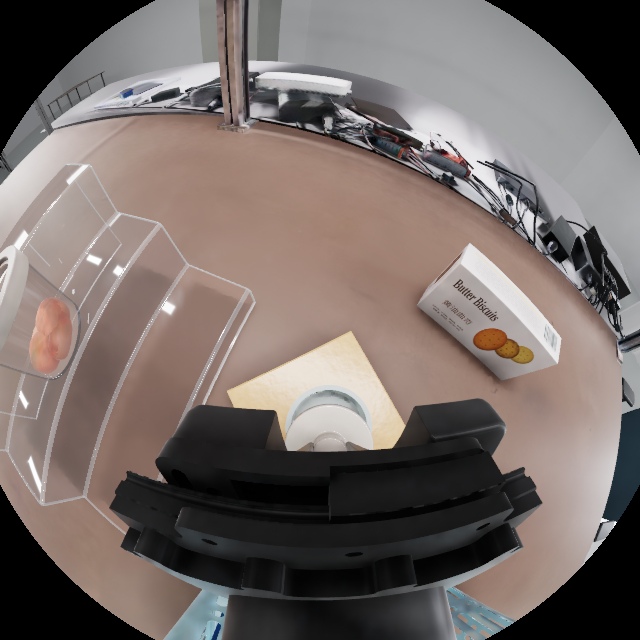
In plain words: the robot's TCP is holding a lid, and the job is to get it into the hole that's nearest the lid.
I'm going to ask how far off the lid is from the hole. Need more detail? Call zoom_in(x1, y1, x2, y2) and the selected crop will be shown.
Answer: zoom_in(220, 360, 390, 530)
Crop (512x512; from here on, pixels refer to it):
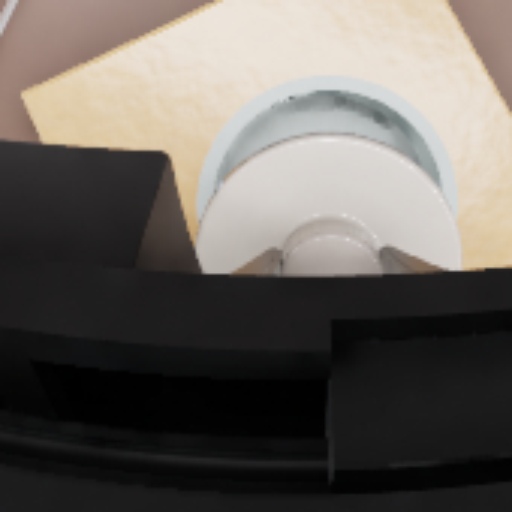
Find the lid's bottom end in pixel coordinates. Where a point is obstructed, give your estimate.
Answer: (328, 261)
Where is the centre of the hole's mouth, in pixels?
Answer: (330, 203)
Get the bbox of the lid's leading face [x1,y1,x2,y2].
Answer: [194, 131, 460, 383]
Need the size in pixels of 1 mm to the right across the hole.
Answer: 3.6
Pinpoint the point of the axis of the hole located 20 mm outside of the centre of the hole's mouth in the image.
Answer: (342, 208)
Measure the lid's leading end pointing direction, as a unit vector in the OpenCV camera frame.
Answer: [0.01, 0.34, 0.94]
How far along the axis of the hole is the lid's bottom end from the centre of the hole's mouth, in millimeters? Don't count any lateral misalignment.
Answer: Unclear from nearly end-on: about 27 to 49 mm. A look from the side would settle it.
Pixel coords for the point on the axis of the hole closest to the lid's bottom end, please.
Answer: (353, 212)
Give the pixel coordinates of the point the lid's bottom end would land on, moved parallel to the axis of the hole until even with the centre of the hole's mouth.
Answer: (309, 244)
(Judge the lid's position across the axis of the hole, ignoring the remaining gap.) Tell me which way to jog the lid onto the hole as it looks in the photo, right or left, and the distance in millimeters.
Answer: Right, 6 millimeters
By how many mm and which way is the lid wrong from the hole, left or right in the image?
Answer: 6 mm left
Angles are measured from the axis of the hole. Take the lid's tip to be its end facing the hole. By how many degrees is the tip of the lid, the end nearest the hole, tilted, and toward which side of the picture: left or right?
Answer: 7° to the right
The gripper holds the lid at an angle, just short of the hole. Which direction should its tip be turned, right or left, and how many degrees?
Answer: Left, 7 degrees
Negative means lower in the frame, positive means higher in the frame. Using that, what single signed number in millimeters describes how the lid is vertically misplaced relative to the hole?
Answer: -12 mm
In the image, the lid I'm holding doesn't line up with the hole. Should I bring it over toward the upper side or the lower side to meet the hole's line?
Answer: upper
